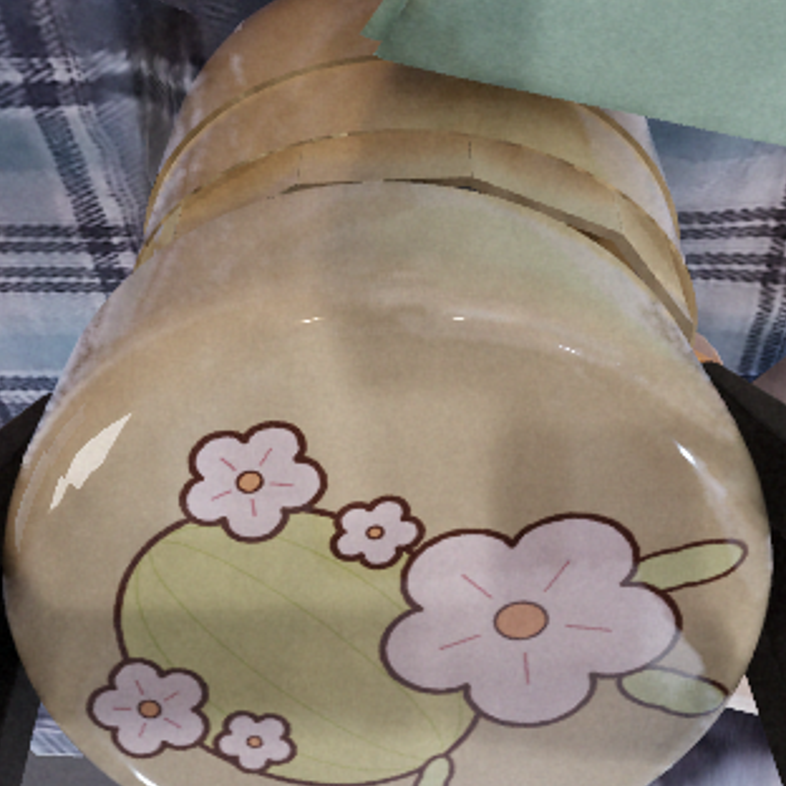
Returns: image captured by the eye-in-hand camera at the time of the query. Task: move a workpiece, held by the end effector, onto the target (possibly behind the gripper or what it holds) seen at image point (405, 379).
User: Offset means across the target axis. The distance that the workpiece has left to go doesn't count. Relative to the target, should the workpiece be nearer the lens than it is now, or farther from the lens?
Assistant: Nearer
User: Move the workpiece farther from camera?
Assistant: No
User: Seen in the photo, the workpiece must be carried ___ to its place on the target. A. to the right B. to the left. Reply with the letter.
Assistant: A
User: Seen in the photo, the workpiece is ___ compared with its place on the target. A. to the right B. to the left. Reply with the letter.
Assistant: B
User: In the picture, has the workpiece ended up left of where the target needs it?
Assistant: Yes
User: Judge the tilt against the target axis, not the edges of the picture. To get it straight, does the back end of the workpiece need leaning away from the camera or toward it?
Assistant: Away from the camera
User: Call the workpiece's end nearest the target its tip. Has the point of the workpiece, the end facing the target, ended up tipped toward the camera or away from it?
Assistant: Away from it
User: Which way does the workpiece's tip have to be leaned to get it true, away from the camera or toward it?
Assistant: Toward
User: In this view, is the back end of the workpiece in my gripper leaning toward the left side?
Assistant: No
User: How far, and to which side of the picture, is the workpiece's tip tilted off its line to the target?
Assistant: 4° to the left
